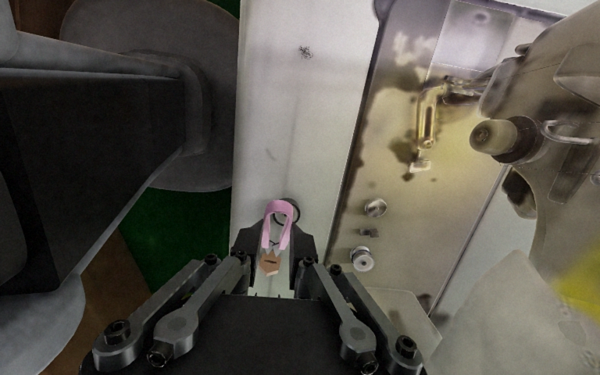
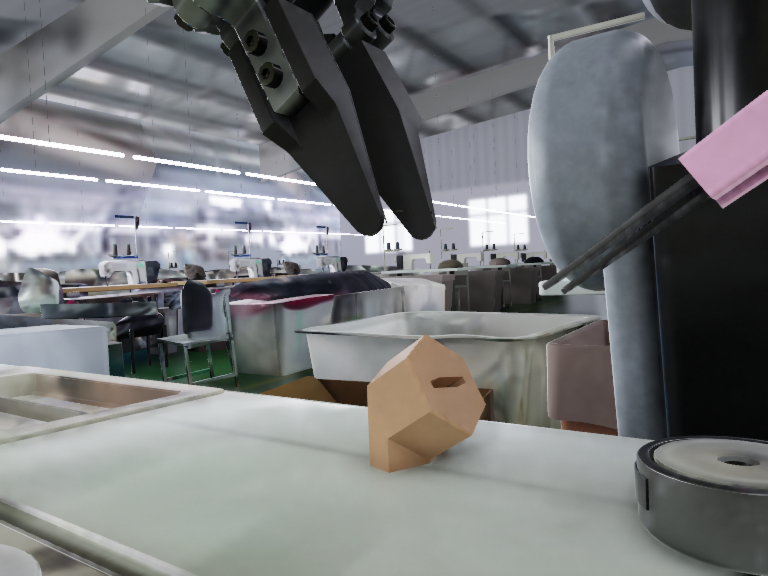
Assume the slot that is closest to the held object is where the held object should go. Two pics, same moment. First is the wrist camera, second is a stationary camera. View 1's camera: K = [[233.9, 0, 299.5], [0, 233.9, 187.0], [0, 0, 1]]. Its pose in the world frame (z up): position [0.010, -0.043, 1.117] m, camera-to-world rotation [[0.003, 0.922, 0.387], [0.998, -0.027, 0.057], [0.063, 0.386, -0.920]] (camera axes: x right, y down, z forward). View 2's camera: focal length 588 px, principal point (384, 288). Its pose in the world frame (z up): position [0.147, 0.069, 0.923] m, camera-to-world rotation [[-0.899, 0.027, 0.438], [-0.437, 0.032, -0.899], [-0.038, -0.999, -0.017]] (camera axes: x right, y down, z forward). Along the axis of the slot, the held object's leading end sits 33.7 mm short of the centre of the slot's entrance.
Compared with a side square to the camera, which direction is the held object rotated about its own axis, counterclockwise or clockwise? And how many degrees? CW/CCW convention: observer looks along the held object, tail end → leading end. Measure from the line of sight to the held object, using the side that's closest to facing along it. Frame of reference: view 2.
clockwise, 19 deg
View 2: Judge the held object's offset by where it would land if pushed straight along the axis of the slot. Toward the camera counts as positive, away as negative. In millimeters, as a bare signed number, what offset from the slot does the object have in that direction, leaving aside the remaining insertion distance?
-1.0
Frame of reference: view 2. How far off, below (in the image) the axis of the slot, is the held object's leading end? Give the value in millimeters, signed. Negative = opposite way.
-4.1
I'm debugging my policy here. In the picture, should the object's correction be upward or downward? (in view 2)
Downward
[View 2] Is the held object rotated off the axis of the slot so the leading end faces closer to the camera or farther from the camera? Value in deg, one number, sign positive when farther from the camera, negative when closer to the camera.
-1
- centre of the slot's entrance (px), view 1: (270, 261)
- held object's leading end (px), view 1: (271, 255)
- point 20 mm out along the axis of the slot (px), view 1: (271, 256)
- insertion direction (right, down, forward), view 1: [-0.18, 0.56, 0.81]
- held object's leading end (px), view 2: (552, 290)
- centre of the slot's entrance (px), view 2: (448, 382)
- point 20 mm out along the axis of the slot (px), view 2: (513, 339)
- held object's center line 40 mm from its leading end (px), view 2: (729, 165)
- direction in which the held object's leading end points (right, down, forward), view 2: [-0.67, 0.57, 0.48]
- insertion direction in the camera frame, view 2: [-0.66, 0.55, 0.50]
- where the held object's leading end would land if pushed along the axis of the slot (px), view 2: (440, 366)
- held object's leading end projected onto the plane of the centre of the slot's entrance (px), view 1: (269, 265)
